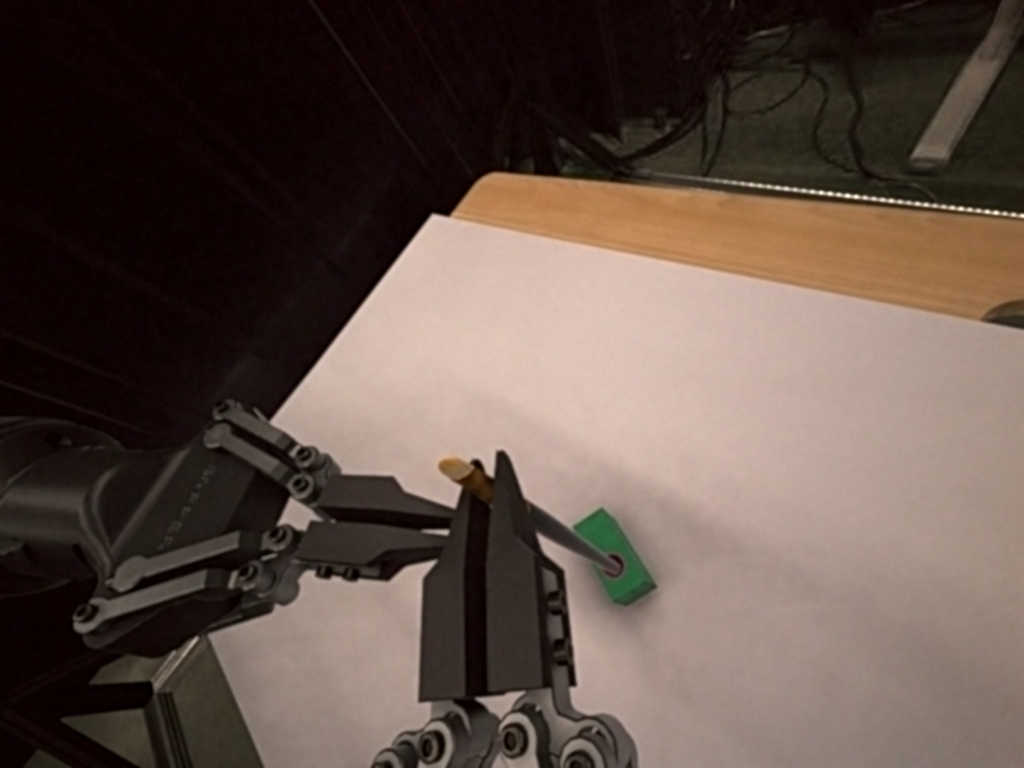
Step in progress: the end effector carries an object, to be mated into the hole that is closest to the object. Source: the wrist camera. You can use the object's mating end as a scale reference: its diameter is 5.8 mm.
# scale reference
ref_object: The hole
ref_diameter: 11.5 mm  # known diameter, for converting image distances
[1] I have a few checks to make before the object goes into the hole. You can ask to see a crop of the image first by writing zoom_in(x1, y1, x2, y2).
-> zoom_in(570, 540, 670, 640)
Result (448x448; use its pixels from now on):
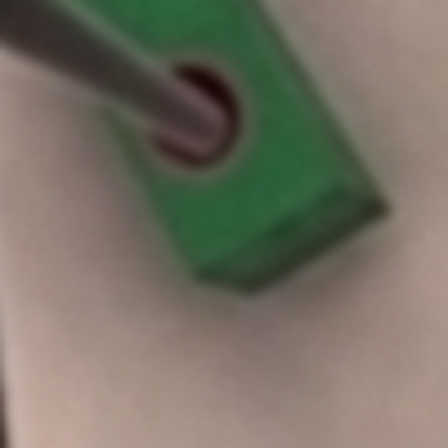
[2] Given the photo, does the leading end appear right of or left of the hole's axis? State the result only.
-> Right
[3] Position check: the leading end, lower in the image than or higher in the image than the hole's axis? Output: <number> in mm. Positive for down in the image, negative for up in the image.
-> 5.1
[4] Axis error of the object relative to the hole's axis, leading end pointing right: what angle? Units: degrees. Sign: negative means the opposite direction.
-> 2
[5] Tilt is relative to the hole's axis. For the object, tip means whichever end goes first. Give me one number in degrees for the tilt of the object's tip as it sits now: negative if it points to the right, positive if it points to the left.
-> -2°
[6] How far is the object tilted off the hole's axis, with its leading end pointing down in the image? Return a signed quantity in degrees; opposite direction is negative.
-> 3
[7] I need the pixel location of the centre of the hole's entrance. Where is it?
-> (191, 114)
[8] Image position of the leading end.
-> (205, 129)
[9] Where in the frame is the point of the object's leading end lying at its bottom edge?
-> (208, 155)
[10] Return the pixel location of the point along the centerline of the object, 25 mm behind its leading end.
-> (136, 86)
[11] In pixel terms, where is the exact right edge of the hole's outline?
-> (237, 111)
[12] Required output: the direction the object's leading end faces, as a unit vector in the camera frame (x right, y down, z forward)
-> [0.46, 0.49, 0.74]
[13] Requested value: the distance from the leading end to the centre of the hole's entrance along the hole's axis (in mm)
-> 23.7
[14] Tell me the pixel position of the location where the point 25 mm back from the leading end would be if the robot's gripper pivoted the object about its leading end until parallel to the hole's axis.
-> (146, 98)
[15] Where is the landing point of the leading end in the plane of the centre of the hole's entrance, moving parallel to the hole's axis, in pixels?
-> (252, 155)
